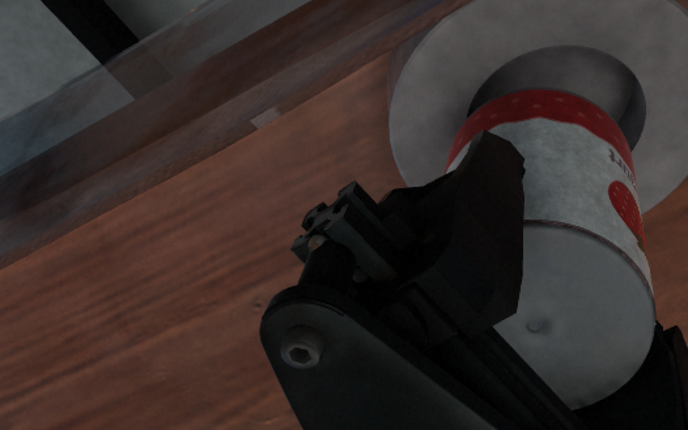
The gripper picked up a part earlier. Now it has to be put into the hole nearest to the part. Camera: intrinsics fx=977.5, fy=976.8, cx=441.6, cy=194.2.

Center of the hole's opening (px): [555, 123]
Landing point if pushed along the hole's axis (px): [530, 132]
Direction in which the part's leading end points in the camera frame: [0.10, -0.51, 0.86]
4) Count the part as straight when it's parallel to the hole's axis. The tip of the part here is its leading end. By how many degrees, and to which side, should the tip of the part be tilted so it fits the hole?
7° to the left
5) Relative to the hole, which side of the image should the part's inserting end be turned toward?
Left
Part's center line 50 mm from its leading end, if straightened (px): [577, 324]
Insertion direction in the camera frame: [-0.08, -0.64, 0.77]
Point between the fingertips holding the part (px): [545, 271]
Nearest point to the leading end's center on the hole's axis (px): [566, 160]
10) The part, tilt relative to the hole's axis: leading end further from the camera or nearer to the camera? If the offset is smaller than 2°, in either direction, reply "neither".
Further
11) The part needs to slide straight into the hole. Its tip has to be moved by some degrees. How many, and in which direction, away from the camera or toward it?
12 degrees, toward the camera.
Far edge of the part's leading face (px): [557, 244]
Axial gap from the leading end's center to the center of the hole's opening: 15.0 mm
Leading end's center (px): [539, 169]
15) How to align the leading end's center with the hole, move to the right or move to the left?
Right
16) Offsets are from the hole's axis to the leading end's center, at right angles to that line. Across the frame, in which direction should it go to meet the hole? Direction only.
right
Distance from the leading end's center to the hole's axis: 6.7 mm
